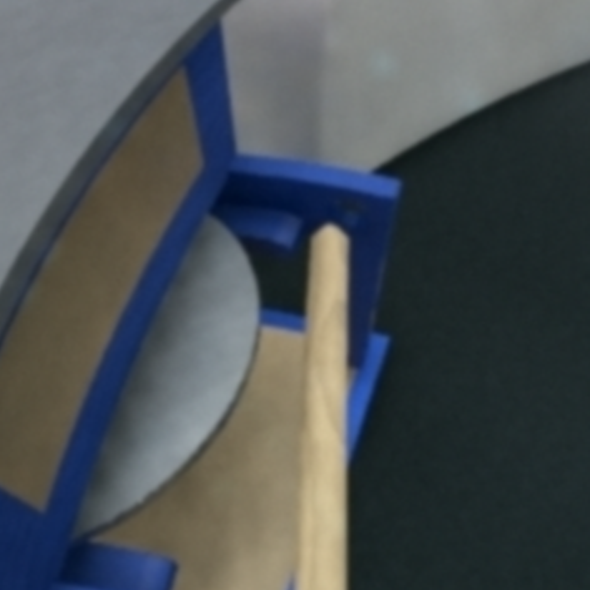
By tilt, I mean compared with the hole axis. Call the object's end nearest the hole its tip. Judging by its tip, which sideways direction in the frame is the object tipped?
Left
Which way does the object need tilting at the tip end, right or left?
Right
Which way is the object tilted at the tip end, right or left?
Left
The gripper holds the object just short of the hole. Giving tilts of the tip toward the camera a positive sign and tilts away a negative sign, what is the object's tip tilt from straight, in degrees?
-17°
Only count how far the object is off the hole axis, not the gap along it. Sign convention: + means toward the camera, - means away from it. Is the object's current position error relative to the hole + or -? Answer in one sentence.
The error is +.
